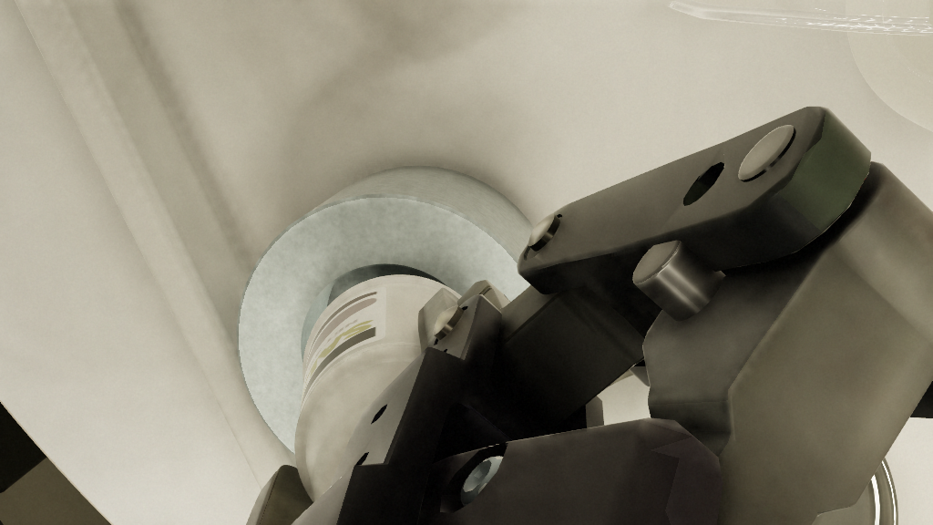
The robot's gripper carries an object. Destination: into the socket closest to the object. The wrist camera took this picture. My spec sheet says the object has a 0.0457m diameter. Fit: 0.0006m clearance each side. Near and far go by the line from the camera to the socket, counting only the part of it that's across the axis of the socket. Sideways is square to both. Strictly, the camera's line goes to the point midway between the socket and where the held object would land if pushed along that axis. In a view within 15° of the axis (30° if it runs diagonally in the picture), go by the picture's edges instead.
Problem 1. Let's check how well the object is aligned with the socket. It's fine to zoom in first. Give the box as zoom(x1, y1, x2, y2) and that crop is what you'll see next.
zoom(210, 175, 560, 525)
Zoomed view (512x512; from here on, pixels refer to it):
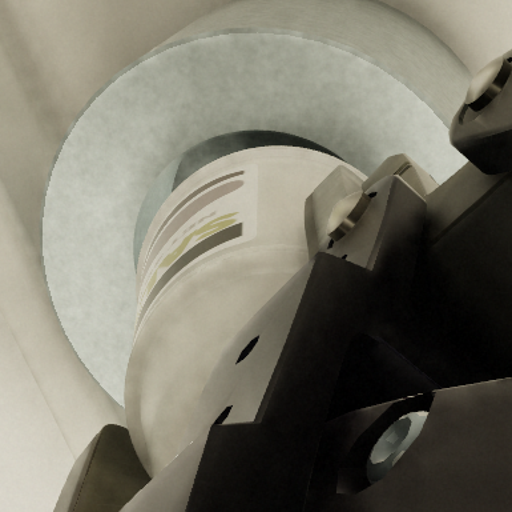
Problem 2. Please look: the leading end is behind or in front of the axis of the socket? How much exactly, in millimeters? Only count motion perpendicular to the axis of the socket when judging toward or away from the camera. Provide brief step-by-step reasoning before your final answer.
Leading end at (278, 282), socket at (264, 260)
Gap along the axis ≈ 10.9 mm
Pushed straight in, it lands at (290, 258)
Its miss has a component of 14.7 px toward the viewer
Scale that way ≈ 5.34 px/mm
Offset = 14.7 / 5.34 = 2.8 mm
Answer: 2.8 mm in front
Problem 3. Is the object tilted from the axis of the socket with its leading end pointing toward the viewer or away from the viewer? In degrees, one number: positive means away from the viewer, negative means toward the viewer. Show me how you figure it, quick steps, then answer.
Leading end at (278, 282)
10 mm back along its center line: (278, 300)
If it were straight, that would be at (265, 306)
The difference has a component of 10.2 px toward the viewer
At about 5.84 px/mm, that's 10.2 / 5.84 = 1.7 mm
Its tail end leans asin(1.7 / 10) = 10° that way, so its leading end points away from the viewer
Answer: 10
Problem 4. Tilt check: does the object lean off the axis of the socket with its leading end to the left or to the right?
left
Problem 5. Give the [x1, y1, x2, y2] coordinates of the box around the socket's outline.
[133, 130, 398, 384]
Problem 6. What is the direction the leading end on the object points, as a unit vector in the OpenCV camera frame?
[-0.08, -0.17, 0.98]
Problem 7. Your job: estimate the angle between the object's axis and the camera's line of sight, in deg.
17
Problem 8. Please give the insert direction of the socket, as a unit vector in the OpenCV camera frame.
[0.12, -0.26, 0.96]
